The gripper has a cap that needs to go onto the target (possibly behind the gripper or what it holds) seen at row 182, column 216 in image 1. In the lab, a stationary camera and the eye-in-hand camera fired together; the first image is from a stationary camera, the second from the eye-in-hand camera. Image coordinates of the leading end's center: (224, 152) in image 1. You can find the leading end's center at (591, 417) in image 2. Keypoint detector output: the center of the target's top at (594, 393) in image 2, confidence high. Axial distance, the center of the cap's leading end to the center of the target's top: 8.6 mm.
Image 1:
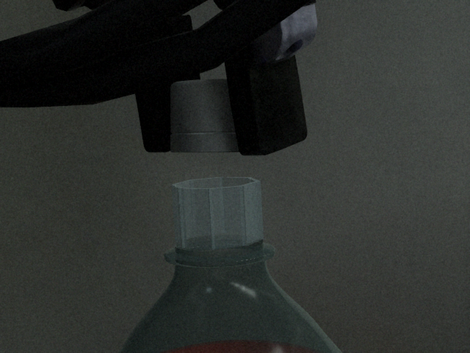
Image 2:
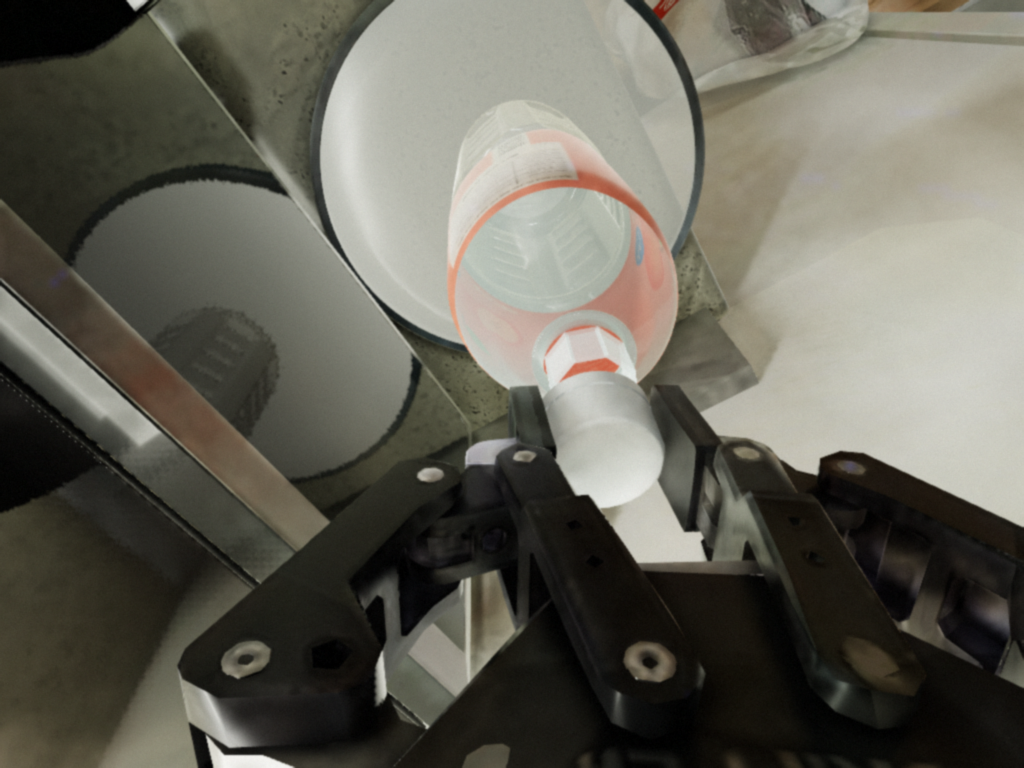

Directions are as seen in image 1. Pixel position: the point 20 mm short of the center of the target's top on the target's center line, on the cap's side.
(212, 113)
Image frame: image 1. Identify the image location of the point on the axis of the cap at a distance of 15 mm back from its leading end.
(223, 99)
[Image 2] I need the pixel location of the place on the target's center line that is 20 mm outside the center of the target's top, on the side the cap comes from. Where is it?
(606, 433)
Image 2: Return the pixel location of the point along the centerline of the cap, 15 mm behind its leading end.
(602, 454)
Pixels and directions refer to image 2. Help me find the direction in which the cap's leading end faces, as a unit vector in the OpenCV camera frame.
[-0.07, -0.58, 0.81]
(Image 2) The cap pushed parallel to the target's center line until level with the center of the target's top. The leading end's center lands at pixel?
(587, 400)
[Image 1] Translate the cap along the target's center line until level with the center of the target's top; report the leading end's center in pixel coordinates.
(226, 181)
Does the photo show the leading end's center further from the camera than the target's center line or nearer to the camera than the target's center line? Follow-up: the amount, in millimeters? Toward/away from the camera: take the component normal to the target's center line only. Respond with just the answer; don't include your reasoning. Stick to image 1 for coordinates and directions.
further, 0.5 mm
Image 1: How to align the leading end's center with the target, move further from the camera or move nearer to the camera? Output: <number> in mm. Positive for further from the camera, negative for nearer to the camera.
-0.5
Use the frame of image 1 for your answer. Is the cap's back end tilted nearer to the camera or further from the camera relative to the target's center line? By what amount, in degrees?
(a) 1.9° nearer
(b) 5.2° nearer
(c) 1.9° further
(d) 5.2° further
d
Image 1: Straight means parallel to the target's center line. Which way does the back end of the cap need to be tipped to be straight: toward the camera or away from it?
The back end needs to be tipped toward the camera.
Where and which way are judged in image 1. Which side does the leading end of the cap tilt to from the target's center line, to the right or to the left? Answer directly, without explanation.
left
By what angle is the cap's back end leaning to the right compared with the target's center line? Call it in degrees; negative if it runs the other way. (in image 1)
2.4
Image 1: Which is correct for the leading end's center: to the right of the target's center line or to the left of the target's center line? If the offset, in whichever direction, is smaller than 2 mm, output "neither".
right
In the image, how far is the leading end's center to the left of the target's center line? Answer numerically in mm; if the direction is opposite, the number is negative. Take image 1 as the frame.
-3.0
